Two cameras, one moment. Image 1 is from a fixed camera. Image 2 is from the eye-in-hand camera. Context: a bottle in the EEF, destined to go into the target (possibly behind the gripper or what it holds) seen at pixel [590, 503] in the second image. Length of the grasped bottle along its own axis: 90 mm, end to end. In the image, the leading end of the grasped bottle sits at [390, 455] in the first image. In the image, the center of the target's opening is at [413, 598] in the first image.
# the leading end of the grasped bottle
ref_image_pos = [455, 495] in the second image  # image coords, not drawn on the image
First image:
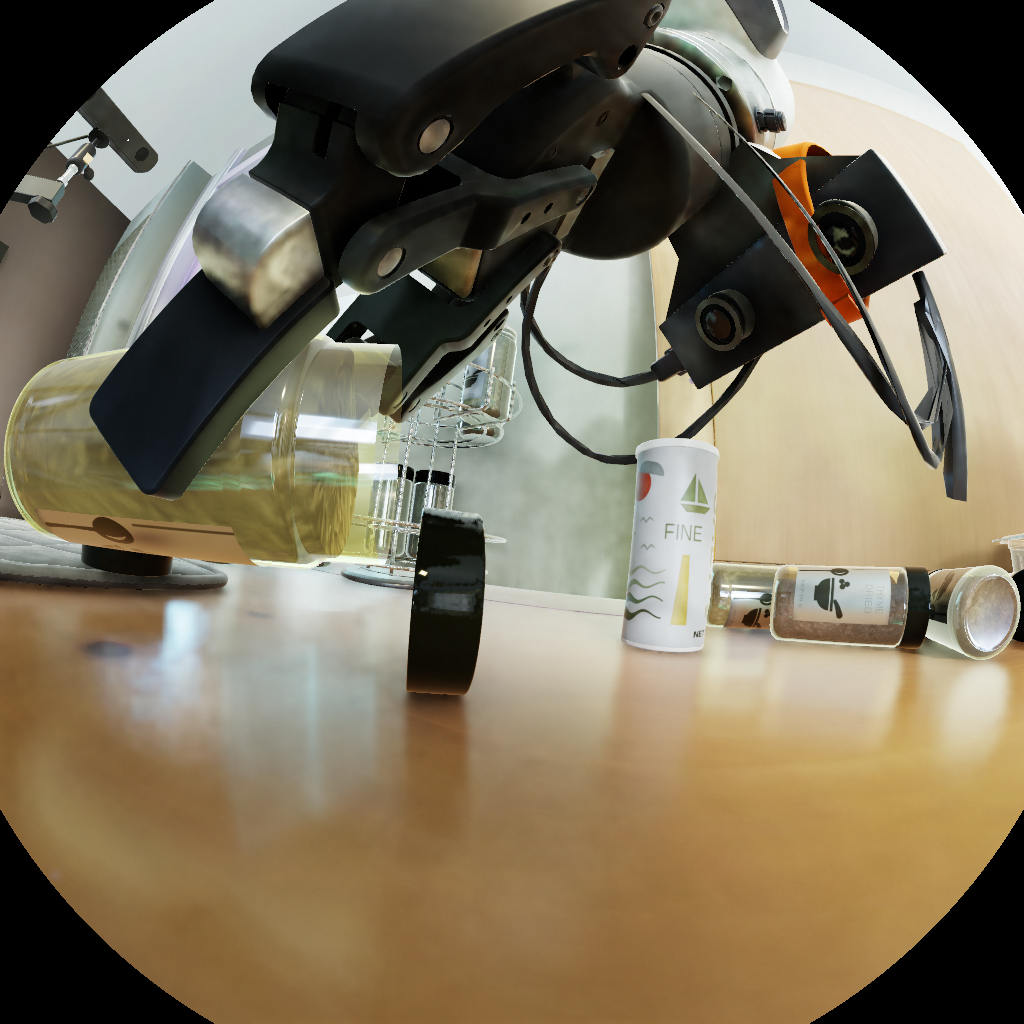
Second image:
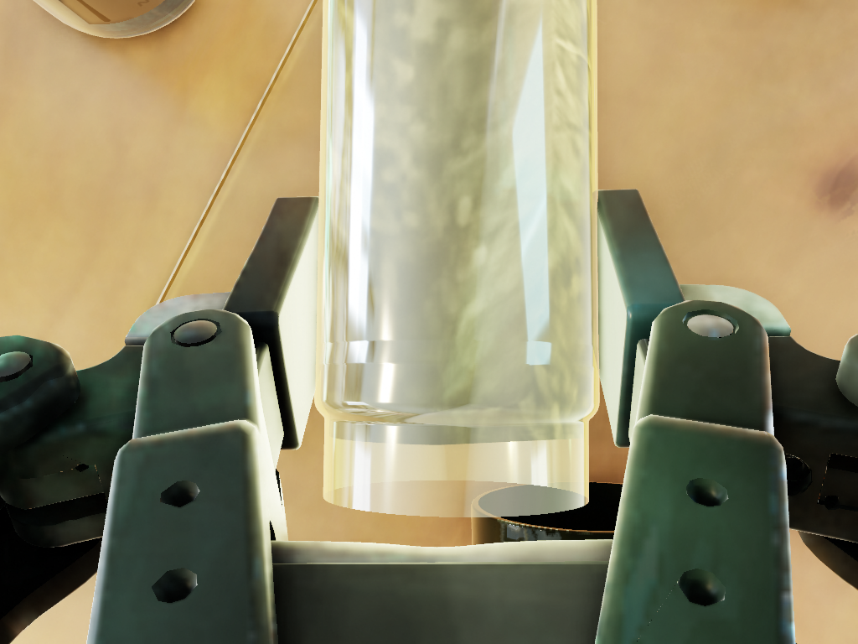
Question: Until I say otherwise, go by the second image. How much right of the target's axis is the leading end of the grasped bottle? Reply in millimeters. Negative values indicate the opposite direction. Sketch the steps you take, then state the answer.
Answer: Leading end at [455, 495], target at [590, 503]
Gap along the axis ≈ 7.0 mm
Pushed straight in, it lands at [455, 542]
Its miss has a component of 134.1 px left
Scale that way ≈ 6.0 px/mm
Offset = 134.1 / 6.0 = 22.3 mm
Answer: -22.3
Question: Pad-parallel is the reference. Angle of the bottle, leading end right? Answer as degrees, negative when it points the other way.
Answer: -1
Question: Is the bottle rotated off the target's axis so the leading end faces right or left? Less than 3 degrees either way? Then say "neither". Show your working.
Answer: Leading end at [455, 495]
50 mm back along its center line: [457, 171]
If it were straight, that would be at [452, 166]
The difference has a component of 3.4 px right
At about 6.47 px/mm, that's 3.4 / 6.47 = 0.5 mm
Its back end leans asin(0.5 / 50) = 1° that way, so its leading end points left
Answer: neither
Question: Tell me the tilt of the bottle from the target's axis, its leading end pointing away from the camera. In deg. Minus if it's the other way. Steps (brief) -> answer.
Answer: If it were straight, the bottle would be seen about 78° from end-on
It's seen about 82° from end-on
Its back end leans 82 - 78 = 4° farther from the camera, so its leading end points closer to the camera
Answer: -4
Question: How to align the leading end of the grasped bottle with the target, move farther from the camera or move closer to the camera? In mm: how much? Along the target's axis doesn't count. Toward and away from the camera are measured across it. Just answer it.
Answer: 29.7 mm farther
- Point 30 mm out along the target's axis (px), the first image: [292, 582]
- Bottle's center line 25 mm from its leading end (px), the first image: [263, 450]
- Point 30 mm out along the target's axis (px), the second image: [589, 340]
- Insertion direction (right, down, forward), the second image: [0.01, 1.00, -0.01]
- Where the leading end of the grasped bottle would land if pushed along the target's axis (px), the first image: [427, 460]
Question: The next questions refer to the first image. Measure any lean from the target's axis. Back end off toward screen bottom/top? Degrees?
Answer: Toward screen bottom, 4°
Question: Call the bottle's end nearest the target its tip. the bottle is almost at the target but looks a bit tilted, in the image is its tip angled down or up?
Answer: its tip is angled up.
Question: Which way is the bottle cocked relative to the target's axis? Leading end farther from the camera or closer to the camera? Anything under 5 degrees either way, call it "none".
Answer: none
